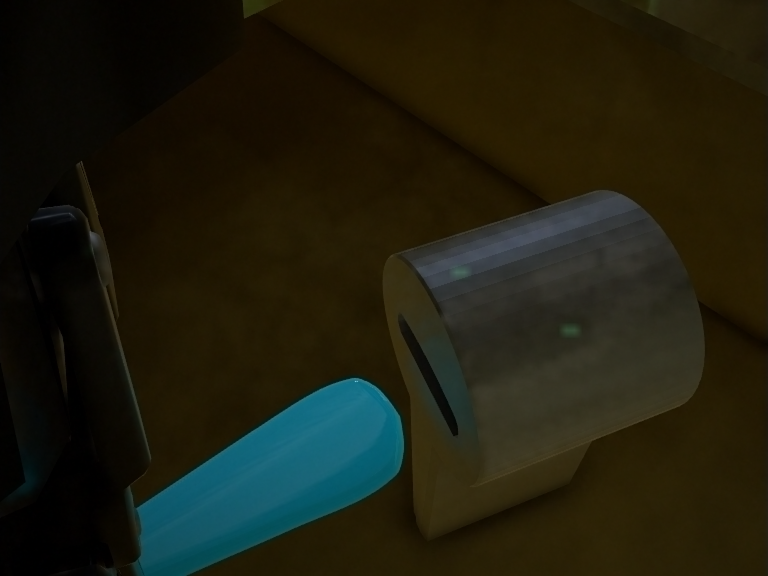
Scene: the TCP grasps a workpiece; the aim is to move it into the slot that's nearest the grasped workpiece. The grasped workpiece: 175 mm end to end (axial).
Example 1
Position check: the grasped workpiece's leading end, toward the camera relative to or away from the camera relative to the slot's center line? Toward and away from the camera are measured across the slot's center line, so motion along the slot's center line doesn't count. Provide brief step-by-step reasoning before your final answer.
Leading end at [395, 411], slot at [426, 370]
Gap along the axis ≈ 5.7 mm
Pushed straight in, it lands at [421, 402]
Its miss has a component of 15.7 px away from the camera
Scale that way ≈ 1.13 px/mm
Offset = 15.7 / 1.13 = 13.9 mm
So: away
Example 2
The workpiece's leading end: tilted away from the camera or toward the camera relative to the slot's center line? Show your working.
If it were straight, the workpiece would be seen about 79° from end-on
It's seen about 96° from end-on
Its rear end leans 96 - 79 = 17° away from the camera, so its leading end points toward the camera
So: toward
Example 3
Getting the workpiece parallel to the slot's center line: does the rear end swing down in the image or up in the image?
up
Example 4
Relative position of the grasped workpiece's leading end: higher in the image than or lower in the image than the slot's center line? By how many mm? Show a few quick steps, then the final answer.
Leading end at [395, 411], slot at [426, 370]
Gap along the axis ≈ 5.7 mm
Pushed straight in, it lands at [421, 402]
Its miss has a component of 27.7 px down in the image
Scale that way ≈ 5.03 px/mm
Offset = 27.7 / 5.03 = 5.5 mm
So: lower, 5.5 mm
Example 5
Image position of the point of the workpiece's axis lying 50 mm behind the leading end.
[186, 523]
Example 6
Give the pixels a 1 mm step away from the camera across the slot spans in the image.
1.2
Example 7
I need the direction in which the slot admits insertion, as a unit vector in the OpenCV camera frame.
[0.93, -0.30, 0.22]
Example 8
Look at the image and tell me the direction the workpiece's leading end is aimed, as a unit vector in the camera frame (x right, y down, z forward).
[0.88, -0.48, -0.04]
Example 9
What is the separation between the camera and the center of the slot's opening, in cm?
14.7 cm
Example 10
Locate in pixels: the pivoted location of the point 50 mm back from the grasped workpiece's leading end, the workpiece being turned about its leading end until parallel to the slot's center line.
[156, 498]
